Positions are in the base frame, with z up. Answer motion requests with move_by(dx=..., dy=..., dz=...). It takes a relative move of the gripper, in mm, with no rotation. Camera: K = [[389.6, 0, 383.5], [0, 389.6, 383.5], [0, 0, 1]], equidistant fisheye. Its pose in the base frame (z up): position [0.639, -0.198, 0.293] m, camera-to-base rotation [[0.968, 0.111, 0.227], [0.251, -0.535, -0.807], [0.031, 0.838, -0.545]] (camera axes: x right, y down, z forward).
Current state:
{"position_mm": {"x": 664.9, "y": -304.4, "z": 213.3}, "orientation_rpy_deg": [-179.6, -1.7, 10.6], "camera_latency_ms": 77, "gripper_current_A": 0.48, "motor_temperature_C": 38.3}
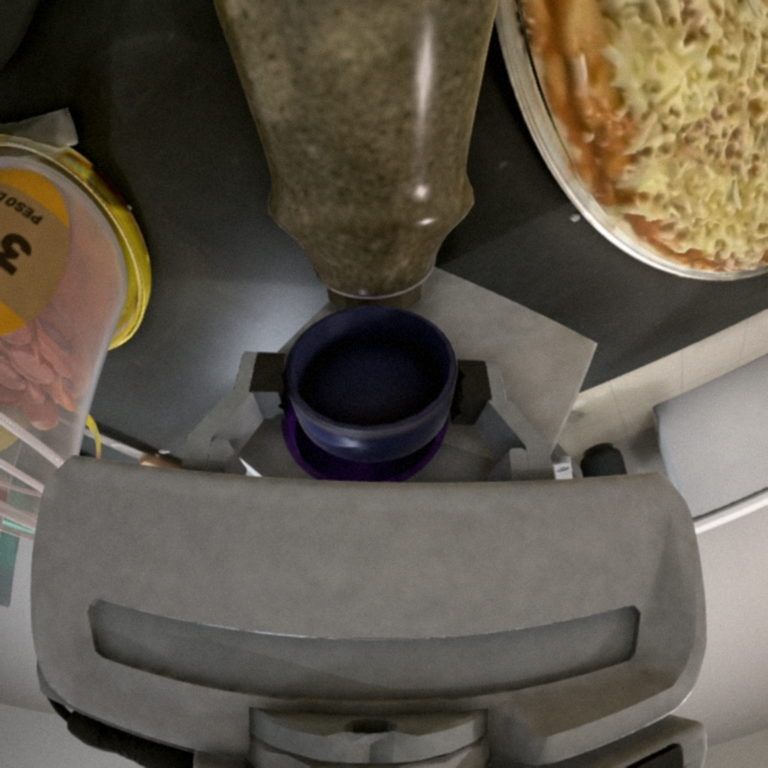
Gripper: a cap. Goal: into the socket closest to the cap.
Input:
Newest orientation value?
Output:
[-179.6, -1.7, 10.6]
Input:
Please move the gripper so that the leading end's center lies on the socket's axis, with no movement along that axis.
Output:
move_by(dx=-4.2, dy=-1.3, dz=-0.9)
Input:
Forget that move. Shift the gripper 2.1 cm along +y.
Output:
move_by(dx=0.0, dy=21.0, dz=0.0)
